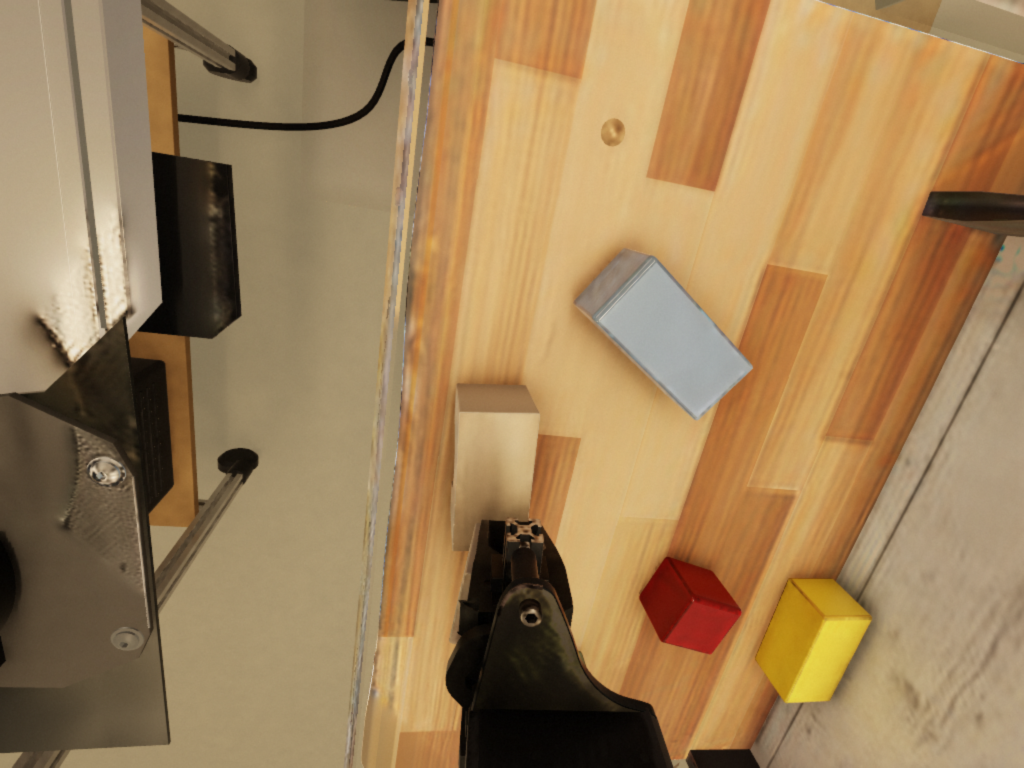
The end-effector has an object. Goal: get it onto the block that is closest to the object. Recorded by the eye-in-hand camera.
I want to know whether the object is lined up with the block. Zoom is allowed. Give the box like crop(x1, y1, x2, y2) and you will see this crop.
crop(300, 300, 740, 740)
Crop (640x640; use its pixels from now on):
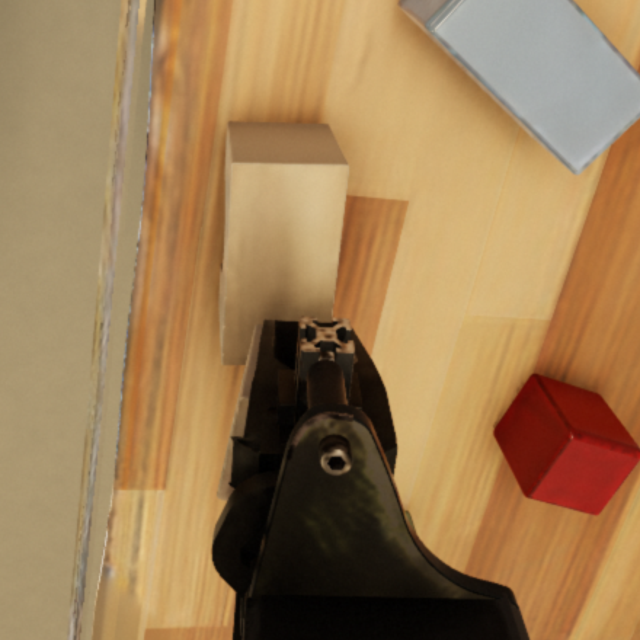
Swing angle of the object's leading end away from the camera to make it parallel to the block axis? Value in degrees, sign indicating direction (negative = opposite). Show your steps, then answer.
Leading end at (297, 380)
10 mm back along its center line: (295, 406)
If it were straight, that would be at (302, 407)
The difference has a component of 2.6 px towards the camera
At about 3.05 px/mm, that's 2.6 / 3.05 = 0.9 mm
Its back end leans asin(0.9 / 10) = 5° that way, so its leading end points away from the camera
So: -5
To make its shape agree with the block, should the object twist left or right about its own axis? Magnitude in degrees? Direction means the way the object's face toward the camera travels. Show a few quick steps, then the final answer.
Across its leading end, its midline runs from (244, 369) to (350, 391)
Matched to the block, that would run from (243, 375) to (351, 385)
So it's rolled about 8° right
So: 8 degrees left
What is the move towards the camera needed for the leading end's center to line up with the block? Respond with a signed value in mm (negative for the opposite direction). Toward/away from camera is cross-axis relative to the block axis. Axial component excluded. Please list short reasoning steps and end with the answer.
Leading end at (297, 380), block at (282, 270)
Gap along the axis ≈ 6.0 mm
Pushed straight on, it lands at (294, 365)
Its miss has a component of 94.7 px away from the camera
Scale that way ≈ 3.08 px/mm
Offset = 94.7 / 3.08 = 30.7 mm
So: 30.7
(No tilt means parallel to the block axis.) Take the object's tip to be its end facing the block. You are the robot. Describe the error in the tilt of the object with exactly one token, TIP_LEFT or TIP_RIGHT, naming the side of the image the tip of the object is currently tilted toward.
TIP_RIGHT
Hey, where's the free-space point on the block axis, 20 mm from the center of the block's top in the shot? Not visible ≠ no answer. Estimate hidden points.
(292, 318)
